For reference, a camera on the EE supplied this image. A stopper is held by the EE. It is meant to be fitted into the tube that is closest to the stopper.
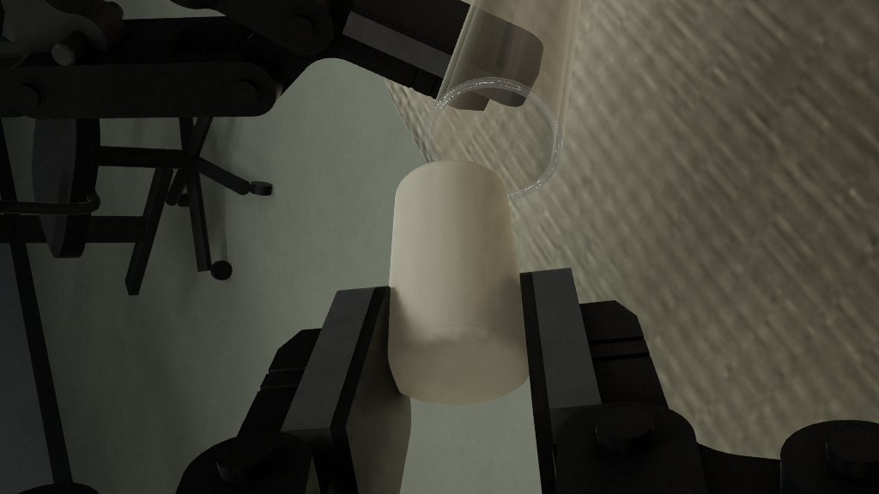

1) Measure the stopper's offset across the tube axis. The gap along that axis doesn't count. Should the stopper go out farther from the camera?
No

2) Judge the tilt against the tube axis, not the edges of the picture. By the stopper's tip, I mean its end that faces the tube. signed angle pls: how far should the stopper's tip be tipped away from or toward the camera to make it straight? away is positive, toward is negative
+16°

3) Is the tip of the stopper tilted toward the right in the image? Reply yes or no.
no

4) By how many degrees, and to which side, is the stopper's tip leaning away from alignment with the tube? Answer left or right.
14 degrees, left

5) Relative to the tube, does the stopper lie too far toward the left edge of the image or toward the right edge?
It lies too far toward the left edge.

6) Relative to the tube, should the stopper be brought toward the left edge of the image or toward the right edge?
It should be brought toward the right edge.
